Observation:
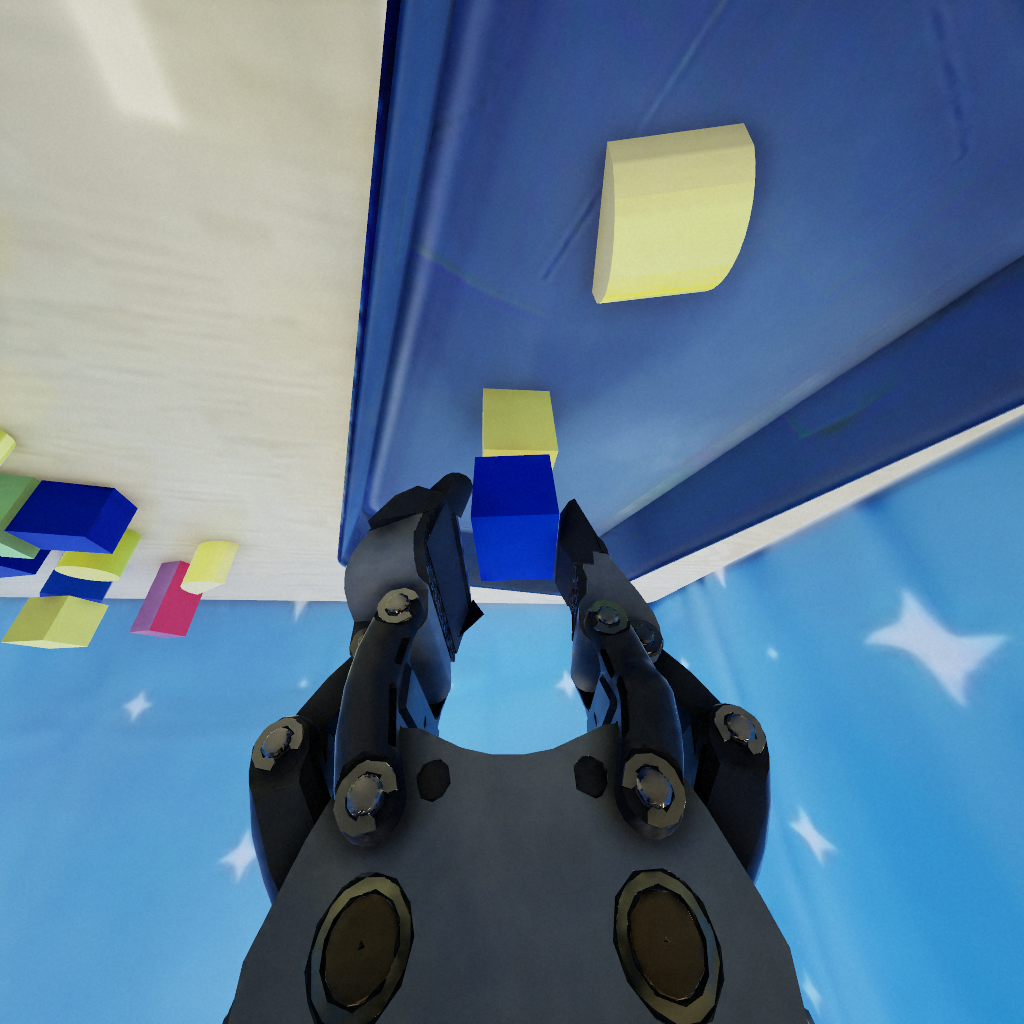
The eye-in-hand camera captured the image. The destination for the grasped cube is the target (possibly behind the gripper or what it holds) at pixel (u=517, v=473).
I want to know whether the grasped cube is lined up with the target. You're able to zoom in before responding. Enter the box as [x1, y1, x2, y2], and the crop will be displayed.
[430, 440, 600, 610]
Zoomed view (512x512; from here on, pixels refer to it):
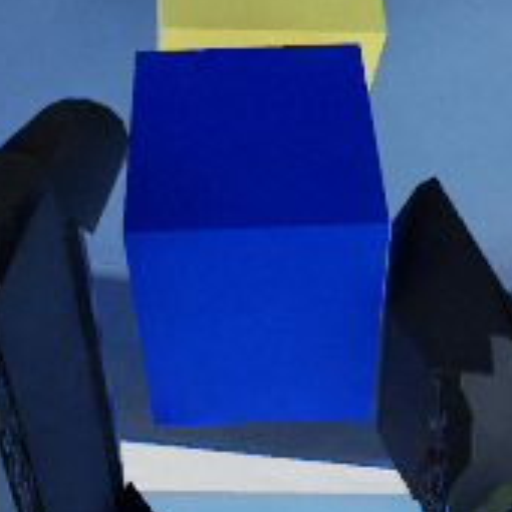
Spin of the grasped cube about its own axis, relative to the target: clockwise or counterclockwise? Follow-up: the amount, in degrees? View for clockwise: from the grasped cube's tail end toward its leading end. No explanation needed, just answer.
Counterclockwise, 6 degrees
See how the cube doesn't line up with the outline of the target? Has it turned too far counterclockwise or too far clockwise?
counterclockwise
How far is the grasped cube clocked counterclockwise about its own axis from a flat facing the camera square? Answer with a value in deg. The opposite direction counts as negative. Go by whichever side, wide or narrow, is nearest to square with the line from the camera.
0
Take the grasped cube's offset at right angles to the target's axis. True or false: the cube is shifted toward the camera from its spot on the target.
False
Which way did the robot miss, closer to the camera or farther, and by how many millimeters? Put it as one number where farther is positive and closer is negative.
+3 mm
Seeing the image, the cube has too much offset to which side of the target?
The left
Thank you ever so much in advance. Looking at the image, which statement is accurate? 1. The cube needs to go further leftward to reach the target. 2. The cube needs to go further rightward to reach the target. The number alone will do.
2
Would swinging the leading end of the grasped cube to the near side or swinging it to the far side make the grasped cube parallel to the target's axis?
Near side
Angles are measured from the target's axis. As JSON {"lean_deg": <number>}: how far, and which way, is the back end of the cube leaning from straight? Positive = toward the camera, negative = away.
{"lean_deg": 14}
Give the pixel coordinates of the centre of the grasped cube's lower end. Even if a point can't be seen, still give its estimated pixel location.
[251, 154]
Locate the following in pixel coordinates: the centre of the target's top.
[264, 99]
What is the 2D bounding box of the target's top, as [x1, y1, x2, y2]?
[158, 27, 388, 158]
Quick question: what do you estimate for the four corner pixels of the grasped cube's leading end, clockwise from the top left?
[135, 51], [360, 42], [348, 240], [161, 248]
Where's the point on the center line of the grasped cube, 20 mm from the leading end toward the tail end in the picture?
[256, 268]
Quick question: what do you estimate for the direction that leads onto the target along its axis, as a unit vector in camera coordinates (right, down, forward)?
[-0.04, -0.87, 0.49]
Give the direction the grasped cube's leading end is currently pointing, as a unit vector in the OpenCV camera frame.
[-0.03, -0.72, 0.69]
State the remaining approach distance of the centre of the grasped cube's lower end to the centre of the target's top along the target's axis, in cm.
0.7 cm
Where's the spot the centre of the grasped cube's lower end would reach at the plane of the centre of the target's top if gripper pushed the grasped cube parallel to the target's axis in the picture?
[249, 113]
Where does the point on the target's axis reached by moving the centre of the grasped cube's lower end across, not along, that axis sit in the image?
[267, 140]
